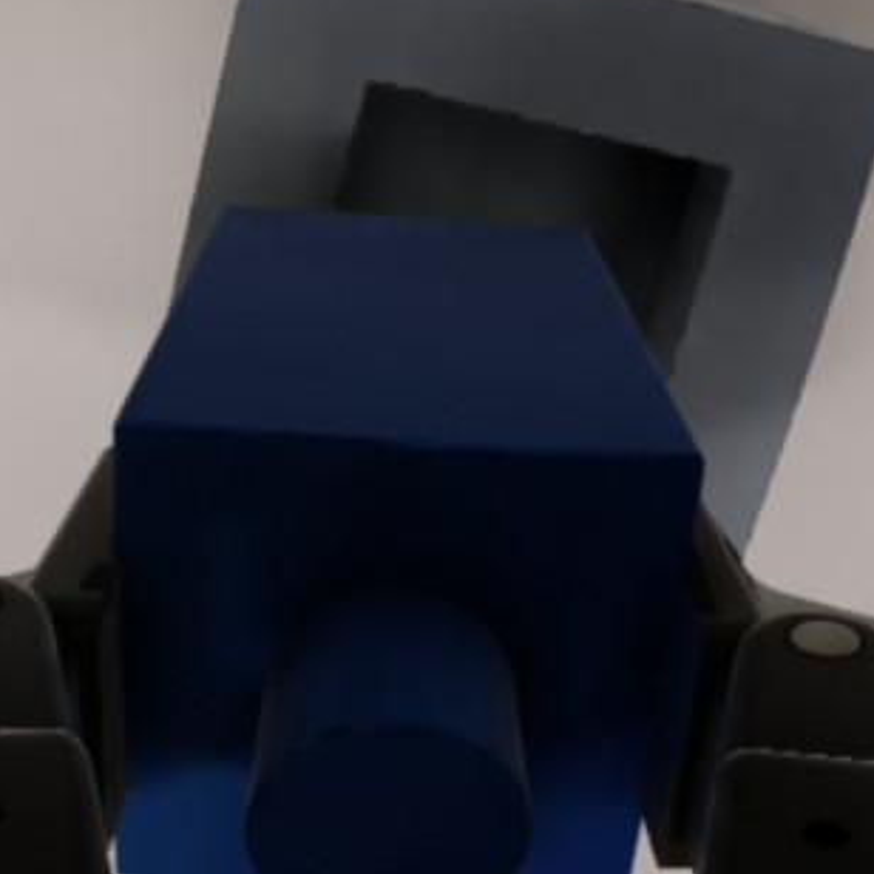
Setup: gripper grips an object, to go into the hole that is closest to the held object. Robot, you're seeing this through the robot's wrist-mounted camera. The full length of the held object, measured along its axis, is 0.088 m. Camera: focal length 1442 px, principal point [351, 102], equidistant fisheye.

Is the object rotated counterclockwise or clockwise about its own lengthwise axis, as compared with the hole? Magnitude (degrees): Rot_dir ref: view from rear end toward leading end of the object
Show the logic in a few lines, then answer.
Across its leading end, its midline runs from [213, 376] to [569, 399]
Matched to the hole, that would run from [217, 347] to [563, 427]
So it's rolled about 10° counterclockwise
So: 10° counterclockwise
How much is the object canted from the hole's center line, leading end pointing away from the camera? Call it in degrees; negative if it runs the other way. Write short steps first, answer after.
Leading end at [392, 389]
50 mm back along its center line: [390, 579]
If it were straight, that would be at [391, 579]
The difference has a component of 0.7 px away from the camera
At about 9.5 px/mm, that's 0.7 / 9.5 = 0.1 mm
Its rear end leans asin(0.1 / 50) = 0° that way
So: 0
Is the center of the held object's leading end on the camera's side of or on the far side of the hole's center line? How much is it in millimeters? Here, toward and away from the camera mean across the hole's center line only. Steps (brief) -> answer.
Leading end at [392, 389], hole at [504, 303]
Gap along the axis ≈ 20.0 mm
Pushed straight in, it lands at [392, 338]
Its miss has a component of 20.9 px away from the camera
Scale that way ≈ 6.93 px/mm
Offset = 20.9 / 6.93 = 3.0 mm
So: 3.0 mm to the far side
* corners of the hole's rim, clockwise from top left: [366, 78], [732, 167], [627, 506], [279, 429]
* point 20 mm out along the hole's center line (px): [516, 350]
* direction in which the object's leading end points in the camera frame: [0.03, -0.16, 0.99]
